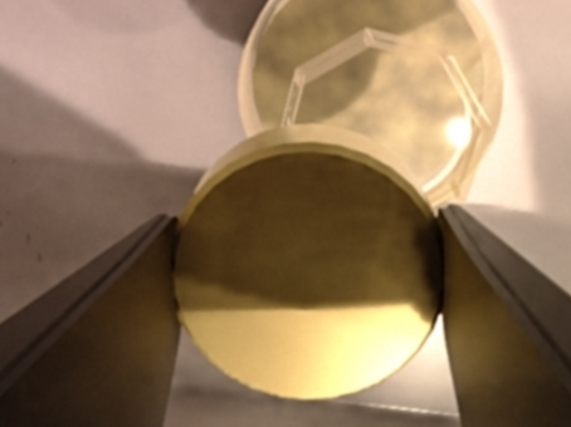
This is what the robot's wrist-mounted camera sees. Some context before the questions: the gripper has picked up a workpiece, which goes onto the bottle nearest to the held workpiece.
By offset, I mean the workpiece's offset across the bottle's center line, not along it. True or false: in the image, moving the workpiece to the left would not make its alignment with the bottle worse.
False

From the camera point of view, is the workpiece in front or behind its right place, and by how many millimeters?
Behind, 13.6 mm

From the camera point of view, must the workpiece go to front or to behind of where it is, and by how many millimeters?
To front, 13.6 mm

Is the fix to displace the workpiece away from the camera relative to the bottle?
No

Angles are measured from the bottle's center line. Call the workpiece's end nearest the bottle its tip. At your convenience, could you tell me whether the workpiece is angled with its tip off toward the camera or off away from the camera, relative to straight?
Away

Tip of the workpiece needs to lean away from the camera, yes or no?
No
